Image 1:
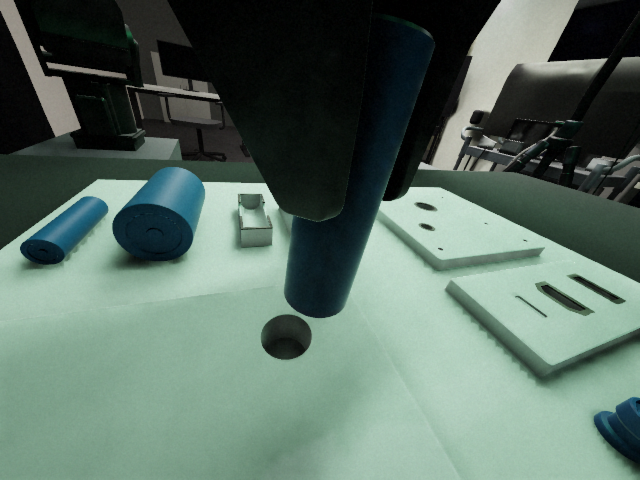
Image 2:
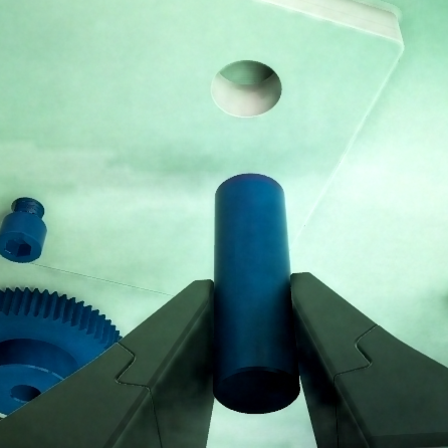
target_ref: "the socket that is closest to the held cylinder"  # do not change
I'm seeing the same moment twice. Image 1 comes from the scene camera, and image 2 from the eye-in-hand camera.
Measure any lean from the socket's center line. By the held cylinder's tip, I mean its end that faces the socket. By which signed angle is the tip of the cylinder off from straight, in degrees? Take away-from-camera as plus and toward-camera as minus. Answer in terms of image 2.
-2°
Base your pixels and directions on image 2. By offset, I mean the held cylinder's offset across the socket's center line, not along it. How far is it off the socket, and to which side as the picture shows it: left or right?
0.8 mm to the right
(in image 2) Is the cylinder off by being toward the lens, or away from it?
Away from the lens, 9.4 mm.
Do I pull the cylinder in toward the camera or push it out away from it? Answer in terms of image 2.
Pull it in toward the camera, 9.4 mm.
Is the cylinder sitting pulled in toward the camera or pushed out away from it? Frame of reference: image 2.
Pushed out away from the camera, 9.4 mm.
